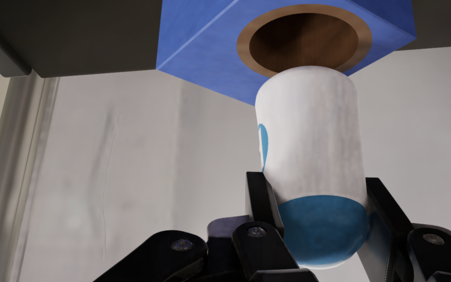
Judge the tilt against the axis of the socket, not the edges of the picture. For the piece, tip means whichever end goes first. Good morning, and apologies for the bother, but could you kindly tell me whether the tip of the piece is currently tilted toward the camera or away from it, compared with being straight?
Away
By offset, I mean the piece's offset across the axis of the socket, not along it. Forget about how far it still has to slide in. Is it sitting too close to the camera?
No
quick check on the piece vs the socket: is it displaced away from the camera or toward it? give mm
away from the camera, 8.1 mm
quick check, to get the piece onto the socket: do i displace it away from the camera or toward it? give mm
toward the camera, 8.1 mm
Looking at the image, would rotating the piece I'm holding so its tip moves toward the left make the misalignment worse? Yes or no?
Yes
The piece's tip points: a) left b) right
a
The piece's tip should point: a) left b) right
b
